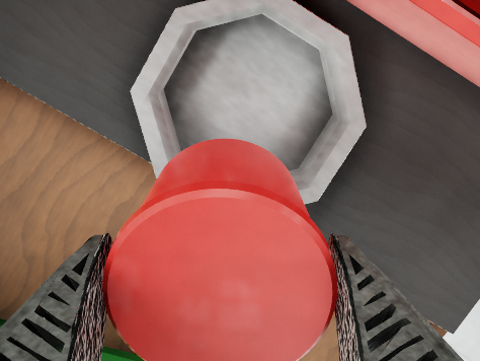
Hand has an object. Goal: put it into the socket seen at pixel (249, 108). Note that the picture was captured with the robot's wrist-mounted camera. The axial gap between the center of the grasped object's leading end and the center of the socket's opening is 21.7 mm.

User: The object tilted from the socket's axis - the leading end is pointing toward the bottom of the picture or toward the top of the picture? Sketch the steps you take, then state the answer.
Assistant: Leading end at (226, 206)
30 mm back along its center line: (221, 284)
If it were straight, that would be at (222, 257)
The difference has a component of 28.4 px toward the bottom of the picture
At about 5.36 px/mm, that's 28.4 / 5.36 = 5.3 mm
Its tail end leans asin(5.3 / 30) = 10° that way, so its leading end points toward the top of the picture
Answer: up

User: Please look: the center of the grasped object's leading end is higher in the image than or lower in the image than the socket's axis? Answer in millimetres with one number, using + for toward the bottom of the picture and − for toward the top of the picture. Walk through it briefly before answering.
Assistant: Leading end at (226, 206), socket at (249, 108)
Gap along the axis ≈ 21.7 mm
Pushed straight in, it lands at (227, 182)
Its miss has a component of 73.1 px toward the bottom of the picture
Scale that way ≈ 3.97 px/mm
Offset = 73.1 / 3.97 = 18.4 mm
Answer: 18.4

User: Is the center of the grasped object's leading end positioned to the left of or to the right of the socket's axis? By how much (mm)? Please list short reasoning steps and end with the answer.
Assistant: Leading end at (226, 206), socket at (249, 108)
Gap along the axis ≈ 21.7 mm
Pushed straight in, it lands at (227, 182)
Its miss has a component of 22.2 px left
Scale that way ≈ 4.03 px/mm
Offset = 22.2 / 4.03 = 5.5 mm
Answer: left, 5.5 mm

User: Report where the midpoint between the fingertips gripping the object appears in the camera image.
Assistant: (221, 235)

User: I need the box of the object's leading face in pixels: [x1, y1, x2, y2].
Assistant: [151, 137, 299, 269]

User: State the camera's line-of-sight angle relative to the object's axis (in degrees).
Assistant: 27°

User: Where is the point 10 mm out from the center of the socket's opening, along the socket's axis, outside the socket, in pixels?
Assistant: (249, 114)

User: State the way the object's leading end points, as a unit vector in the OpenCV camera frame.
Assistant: [-0.02, -0.44, 0.90]

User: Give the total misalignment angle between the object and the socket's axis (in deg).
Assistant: 10°
